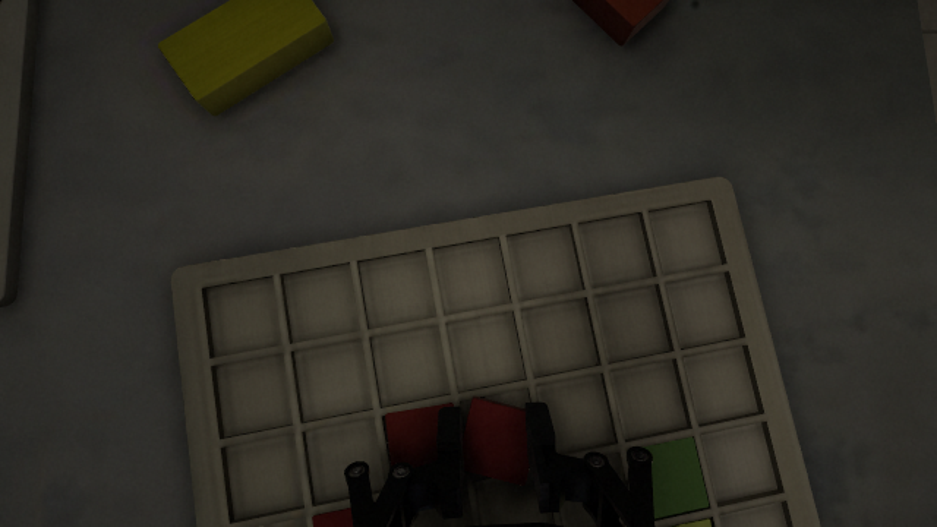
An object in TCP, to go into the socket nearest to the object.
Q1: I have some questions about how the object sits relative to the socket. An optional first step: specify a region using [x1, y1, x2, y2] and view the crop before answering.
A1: [400, 350, 570, 520]
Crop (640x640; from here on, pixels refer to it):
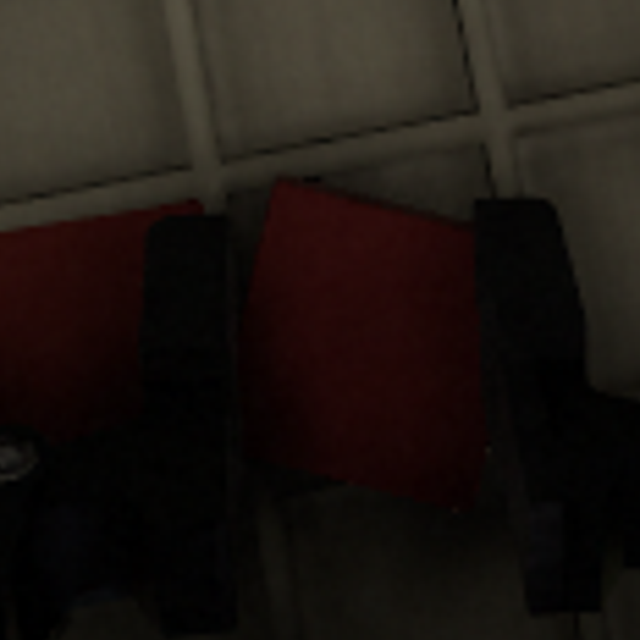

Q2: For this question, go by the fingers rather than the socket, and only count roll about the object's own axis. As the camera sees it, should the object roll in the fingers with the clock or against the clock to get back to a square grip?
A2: against the clock

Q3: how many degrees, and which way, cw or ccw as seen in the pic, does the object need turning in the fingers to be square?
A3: 17° ccw

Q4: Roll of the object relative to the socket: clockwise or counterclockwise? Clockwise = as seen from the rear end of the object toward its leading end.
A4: Clockwise

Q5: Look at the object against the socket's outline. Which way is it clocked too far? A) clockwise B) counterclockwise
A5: A

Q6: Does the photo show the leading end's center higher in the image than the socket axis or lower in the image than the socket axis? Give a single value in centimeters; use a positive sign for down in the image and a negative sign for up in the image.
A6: 0.2

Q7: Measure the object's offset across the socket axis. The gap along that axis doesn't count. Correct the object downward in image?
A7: No

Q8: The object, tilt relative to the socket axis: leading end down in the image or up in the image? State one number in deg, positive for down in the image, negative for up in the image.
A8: -5

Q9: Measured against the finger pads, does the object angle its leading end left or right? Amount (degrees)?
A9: Unclear from this view: somewhere between 4° left and 28° right. I'd look again from closer, or from another side.

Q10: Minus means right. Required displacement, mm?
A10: -1 mm

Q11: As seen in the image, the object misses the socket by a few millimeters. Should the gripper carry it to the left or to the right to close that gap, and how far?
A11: To the right, 1 mm
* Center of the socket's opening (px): [381, 302]
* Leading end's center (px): [370, 334]
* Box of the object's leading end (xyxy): [209, 171, 531, 499]
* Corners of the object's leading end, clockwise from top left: [274, 171], [531, 237], [467, 499], [209, 432]
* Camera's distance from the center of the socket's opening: 18.8 cm

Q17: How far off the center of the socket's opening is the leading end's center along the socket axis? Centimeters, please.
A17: Unclear from nearly end-on: roughly 0 to 1.3 cm. A side view would settle it.
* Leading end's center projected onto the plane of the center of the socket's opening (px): [367, 326]
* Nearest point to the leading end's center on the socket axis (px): [385, 310]
